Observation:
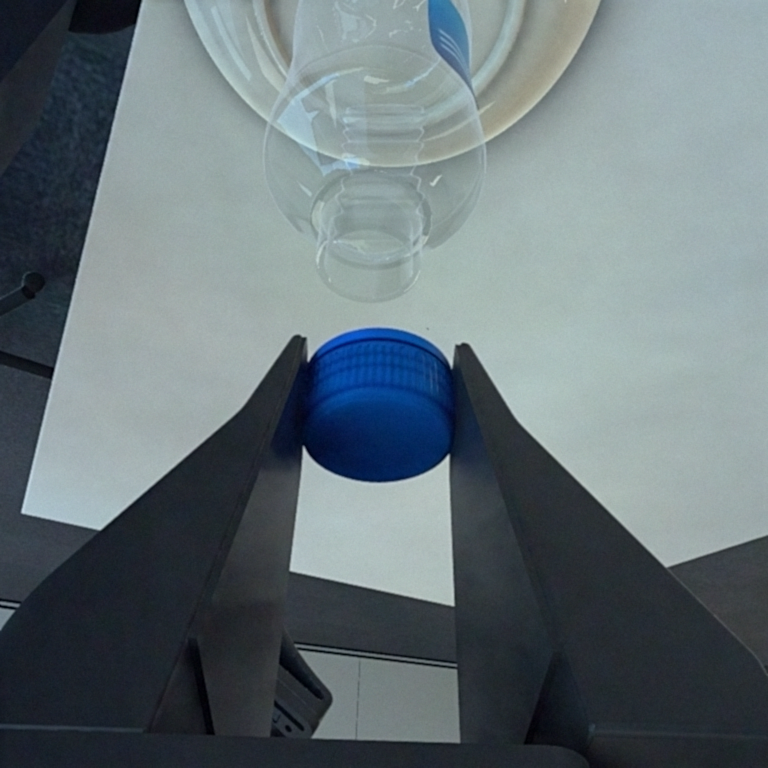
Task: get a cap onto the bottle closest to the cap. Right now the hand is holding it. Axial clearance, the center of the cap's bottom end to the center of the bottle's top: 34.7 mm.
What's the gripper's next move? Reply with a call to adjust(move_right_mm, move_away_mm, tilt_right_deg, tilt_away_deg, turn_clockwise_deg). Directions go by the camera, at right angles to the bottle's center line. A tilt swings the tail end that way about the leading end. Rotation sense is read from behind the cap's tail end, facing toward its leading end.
adjust(-3.9, -0.9, -1, 6, 0)
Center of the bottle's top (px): [368, 266]
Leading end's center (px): [378, 381]
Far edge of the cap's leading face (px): [375, 427]
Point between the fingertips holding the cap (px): [384, 364]
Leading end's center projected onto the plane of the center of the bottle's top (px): [383, 270]
